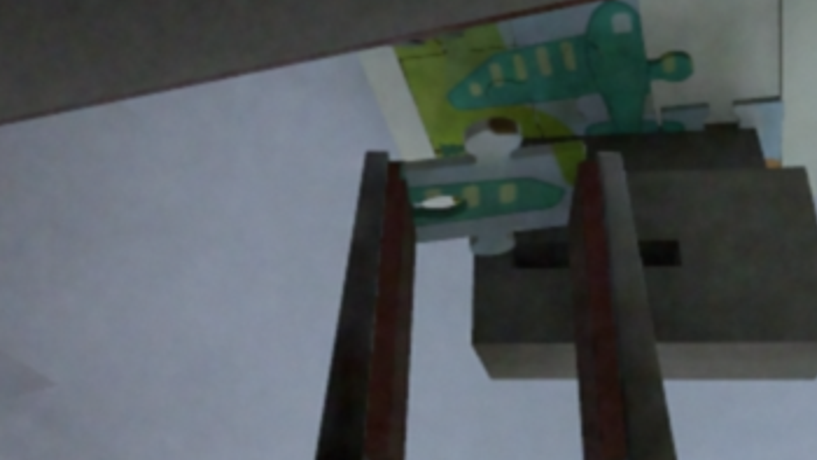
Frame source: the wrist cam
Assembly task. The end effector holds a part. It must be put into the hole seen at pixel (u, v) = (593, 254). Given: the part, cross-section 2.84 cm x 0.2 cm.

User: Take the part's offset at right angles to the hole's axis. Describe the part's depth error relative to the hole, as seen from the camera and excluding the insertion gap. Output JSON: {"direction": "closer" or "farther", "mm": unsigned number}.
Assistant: {"direction": "farther", "mm": 3.9}
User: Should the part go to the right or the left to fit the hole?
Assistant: It should go to the right.
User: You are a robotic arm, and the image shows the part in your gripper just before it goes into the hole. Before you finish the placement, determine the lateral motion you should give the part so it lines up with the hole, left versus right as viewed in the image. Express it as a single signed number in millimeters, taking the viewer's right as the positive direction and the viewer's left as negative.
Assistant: +18.6 mm
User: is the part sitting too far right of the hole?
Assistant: no
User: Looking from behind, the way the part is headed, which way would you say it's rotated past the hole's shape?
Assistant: Counterclockwise.
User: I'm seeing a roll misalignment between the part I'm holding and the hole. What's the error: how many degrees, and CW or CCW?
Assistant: 8.7° CCW
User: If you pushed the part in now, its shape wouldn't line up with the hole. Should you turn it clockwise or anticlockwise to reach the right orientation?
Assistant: Turn it clockwise.
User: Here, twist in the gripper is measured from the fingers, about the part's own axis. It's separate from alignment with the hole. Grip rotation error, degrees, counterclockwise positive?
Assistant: +7.9°
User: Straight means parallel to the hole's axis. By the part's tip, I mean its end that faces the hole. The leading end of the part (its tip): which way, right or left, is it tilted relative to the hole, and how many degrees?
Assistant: Left, 7.2°
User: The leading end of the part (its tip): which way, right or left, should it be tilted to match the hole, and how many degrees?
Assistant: Right, 7.2°
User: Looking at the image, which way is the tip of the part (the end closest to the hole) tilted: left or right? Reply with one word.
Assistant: left
